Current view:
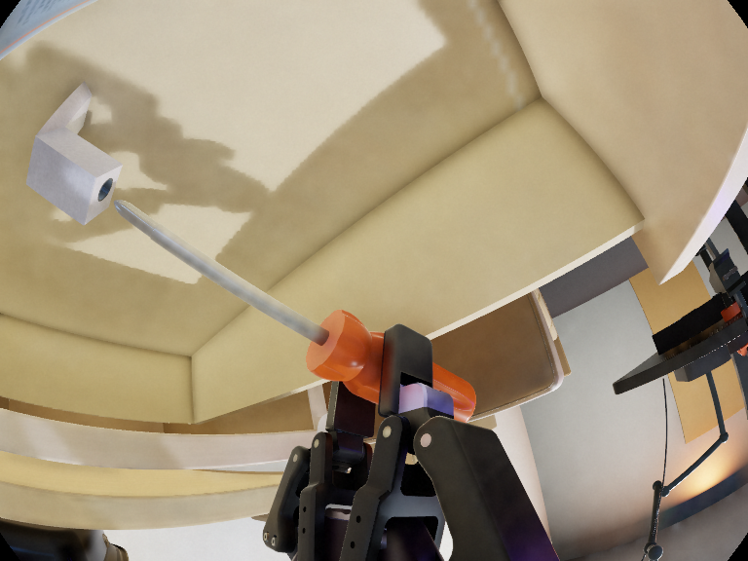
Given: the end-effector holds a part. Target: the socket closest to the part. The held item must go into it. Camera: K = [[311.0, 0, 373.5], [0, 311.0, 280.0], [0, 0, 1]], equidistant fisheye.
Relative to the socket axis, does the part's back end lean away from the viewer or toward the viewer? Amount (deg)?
toward, 4 deg
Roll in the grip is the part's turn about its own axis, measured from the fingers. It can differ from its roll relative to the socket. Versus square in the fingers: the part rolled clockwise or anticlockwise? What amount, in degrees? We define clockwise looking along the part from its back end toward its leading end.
Unclear from this view: somewhere between 45 deg clockwise and 14 deg clockwise. I'd look again from closer, or from another side.
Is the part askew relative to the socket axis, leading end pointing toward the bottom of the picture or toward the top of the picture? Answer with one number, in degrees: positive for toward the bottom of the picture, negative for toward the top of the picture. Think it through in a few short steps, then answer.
Leading end at (114,201)
50 mm back along its center line: (216,272)
If it were straight, that would be at (220,264)
The difference has a component of 8.8 px toward the bottom of the picture
At about 2.69 px/mm, that's 8.8 / 2.69 = 3.3 mm
Its back end leans asin(3.3 / 50) = 4° that way, so its leading end points toward the top of the picture
Answer: -4
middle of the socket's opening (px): (105,189)
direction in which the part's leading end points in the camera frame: [-0.76, -0.52, -0.39]
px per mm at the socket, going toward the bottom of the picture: 2.6
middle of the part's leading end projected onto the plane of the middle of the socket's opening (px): (101,192)
